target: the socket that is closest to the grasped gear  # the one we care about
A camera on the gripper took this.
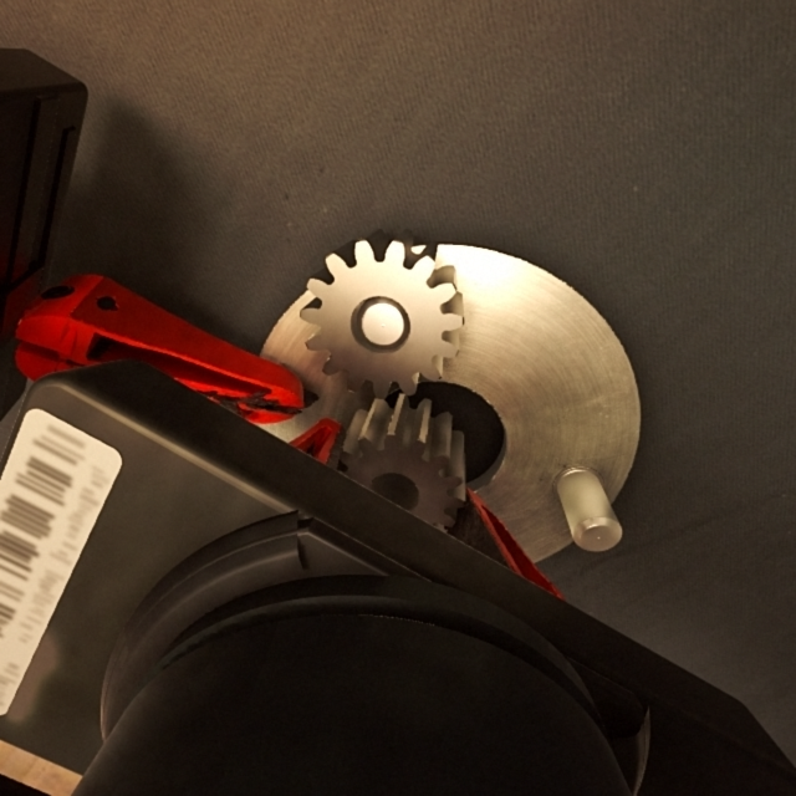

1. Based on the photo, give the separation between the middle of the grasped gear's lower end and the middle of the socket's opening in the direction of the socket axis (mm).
4.3 mm
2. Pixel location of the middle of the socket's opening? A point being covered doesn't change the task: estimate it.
[434, 445]
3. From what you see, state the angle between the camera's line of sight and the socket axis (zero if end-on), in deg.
33°
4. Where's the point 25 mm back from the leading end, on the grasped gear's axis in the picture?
[394, 492]
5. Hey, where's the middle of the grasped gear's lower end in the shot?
[404, 447]
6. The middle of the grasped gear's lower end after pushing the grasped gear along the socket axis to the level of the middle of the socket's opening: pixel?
[405, 440]
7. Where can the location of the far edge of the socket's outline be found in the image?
[426, 500]
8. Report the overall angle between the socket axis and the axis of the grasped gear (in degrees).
1°
